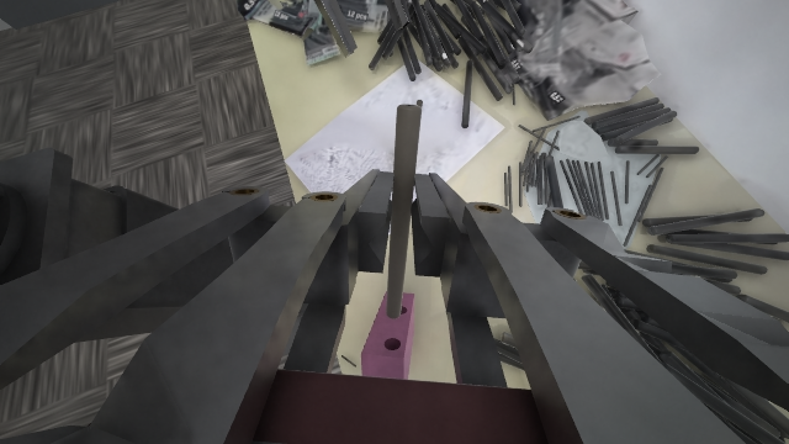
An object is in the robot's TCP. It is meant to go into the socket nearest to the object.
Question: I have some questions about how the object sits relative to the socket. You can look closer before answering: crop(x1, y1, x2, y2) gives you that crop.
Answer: crop(310, 240, 450, 380)
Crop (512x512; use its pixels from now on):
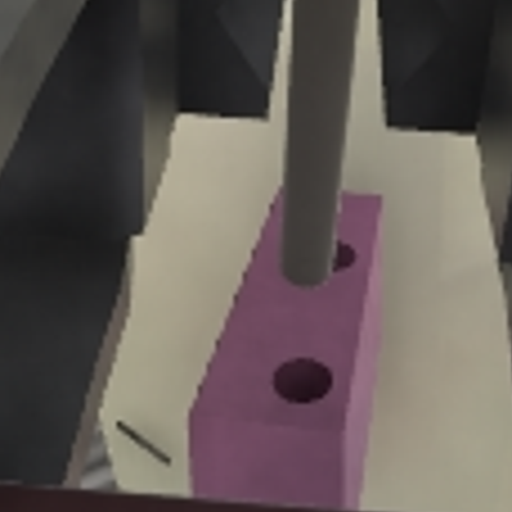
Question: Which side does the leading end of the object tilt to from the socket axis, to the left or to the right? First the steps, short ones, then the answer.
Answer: Leading end at (305, 268)
50 mm back along its center line: (320, 77)
If it were straight, that would be at (303, 31)
The difference has a component of 15.5 px to the right
At about 5.55 px/mm, that's 15.5 / 5.55 = 2.8 mm
Its tail end leans asin(2.8 / 50) = 3° that way, so its leading end points to the left
Final answer: Left
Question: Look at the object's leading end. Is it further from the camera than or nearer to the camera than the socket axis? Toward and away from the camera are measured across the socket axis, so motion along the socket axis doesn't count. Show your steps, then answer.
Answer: Leading end at (305, 268), socket at (302, 379)
Gap along the axis ≈ 23.7 mm
Pushed straight in, it lands at (306, 370)
Its miss has a component of 9.1 px further from the camera
Scale that way ≈ 3.54 px/mm
Offset = 9.1 / 3.54 = 2.6 mm
Final answer: Further
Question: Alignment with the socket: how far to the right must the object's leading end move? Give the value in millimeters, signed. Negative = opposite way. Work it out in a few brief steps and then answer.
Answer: Leading end at (305, 268), socket at (302, 379)
Gap along the axis ≈ 23.7 mm
Pushed straight in, it lands at (306, 370)
Its miss has a component of 4.4 px to the right
Scale that way ≈ 4.84 px/mm
Offset = 4.4 / 4.84 = 0.9 mm
Final answer: -0.9
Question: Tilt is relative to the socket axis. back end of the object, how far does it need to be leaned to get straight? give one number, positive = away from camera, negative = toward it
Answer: +18°
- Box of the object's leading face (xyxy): [278, 246, 332, 292]
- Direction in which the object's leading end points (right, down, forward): [-0.05, 0.85, 0.52]
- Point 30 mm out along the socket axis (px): (301, 248)
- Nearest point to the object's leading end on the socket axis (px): (301, 276)
